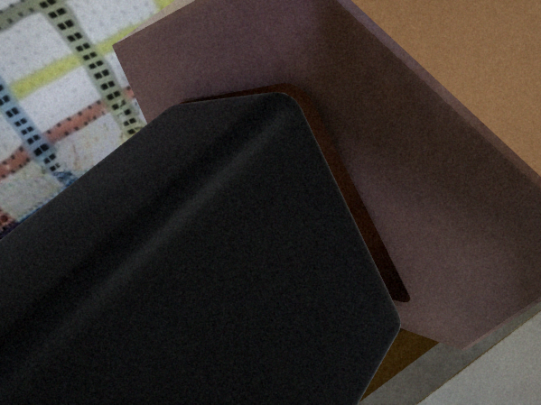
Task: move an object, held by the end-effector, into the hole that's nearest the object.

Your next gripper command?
Swing the object's tail end 4° right, pivoting on its leading end. Move the object 3.5 mm away from the camera. Then guide it straight in.
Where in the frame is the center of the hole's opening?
(295, 206)
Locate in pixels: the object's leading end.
(293, 211)
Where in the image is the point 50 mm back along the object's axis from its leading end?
(157, 371)
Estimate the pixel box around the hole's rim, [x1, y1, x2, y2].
[171, 79, 414, 306]
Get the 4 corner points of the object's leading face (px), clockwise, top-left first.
(179, 102), (297, 86), (405, 318), (291, 272)
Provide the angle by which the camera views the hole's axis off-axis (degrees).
63°
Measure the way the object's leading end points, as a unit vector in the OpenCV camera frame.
[0.62, -0.66, 0.43]
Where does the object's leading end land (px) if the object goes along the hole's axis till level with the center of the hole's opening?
(299, 202)
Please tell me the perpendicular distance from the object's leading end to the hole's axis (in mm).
3.5 mm
